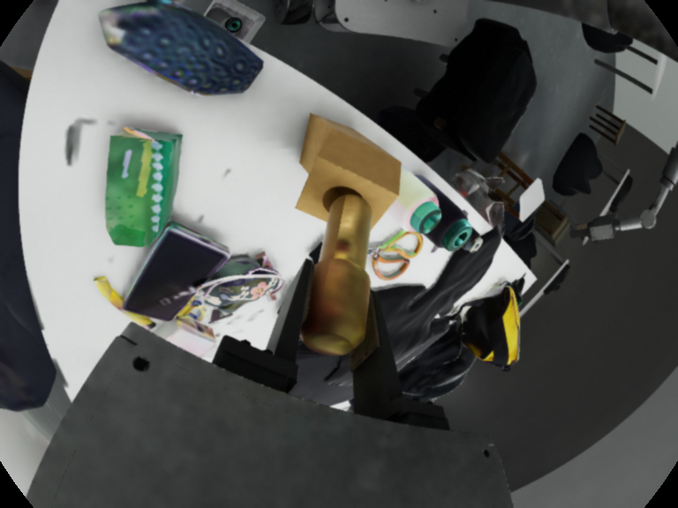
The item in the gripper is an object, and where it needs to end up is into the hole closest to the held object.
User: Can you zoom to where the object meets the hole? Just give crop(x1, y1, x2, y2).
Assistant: crop(180, 130, 450, 400)
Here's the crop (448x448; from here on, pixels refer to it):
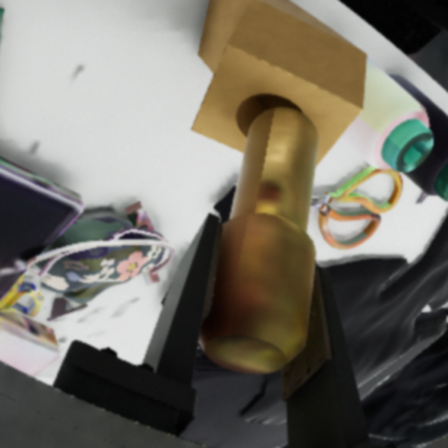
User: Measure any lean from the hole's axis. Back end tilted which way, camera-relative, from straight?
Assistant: Toward the camera.
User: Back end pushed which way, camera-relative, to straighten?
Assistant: Away from the camera.
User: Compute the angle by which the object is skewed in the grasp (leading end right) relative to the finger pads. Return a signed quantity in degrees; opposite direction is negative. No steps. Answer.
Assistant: -1.2
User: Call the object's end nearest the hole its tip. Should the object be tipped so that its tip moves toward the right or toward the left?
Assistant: Its tip should move toward the right.
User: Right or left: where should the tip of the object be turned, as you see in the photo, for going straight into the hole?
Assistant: right
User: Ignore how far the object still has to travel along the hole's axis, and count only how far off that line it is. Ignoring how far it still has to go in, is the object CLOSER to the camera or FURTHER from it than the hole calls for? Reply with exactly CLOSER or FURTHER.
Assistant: FURTHER
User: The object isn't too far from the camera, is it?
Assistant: Yes, it is.
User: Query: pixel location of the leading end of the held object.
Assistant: (284, 135)
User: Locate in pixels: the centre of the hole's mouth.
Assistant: (271, 122)
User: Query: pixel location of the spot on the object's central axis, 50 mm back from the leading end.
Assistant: (271, 208)
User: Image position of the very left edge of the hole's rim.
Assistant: (236, 113)
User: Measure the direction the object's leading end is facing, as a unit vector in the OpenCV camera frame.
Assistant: [0.13, -0.68, 0.72]
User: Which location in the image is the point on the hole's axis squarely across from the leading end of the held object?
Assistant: (269, 127)
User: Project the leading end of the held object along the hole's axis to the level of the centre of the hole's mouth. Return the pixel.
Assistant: (285, 130)
